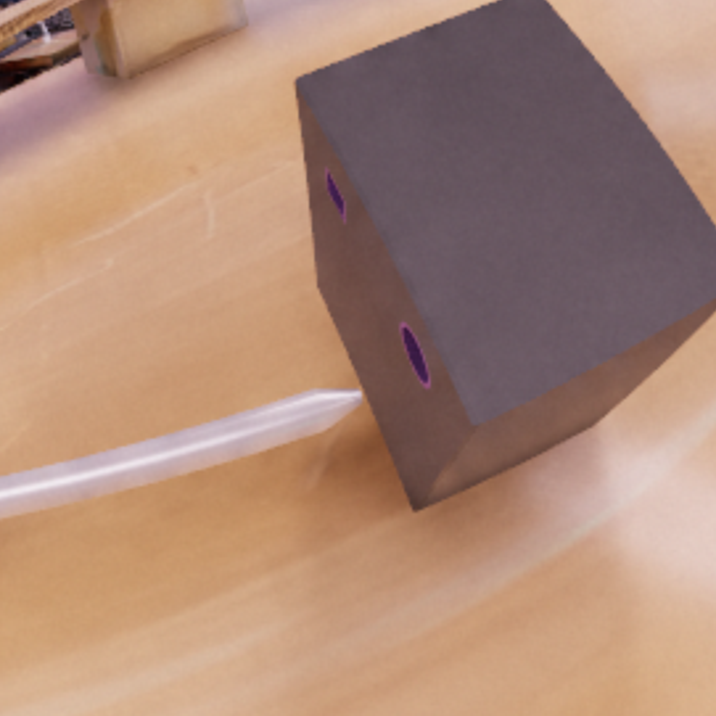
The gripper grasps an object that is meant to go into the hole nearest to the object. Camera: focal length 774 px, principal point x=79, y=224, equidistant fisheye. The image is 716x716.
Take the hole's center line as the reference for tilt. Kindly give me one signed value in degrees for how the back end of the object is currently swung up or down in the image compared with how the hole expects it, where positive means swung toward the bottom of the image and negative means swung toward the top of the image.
-4.0°

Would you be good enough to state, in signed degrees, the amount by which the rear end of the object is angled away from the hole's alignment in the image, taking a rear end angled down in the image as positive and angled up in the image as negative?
-4.0°

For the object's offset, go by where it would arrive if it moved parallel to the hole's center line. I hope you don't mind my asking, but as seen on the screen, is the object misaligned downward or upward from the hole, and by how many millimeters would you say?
Downward, 1.6 mm

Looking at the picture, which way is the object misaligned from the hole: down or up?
Down
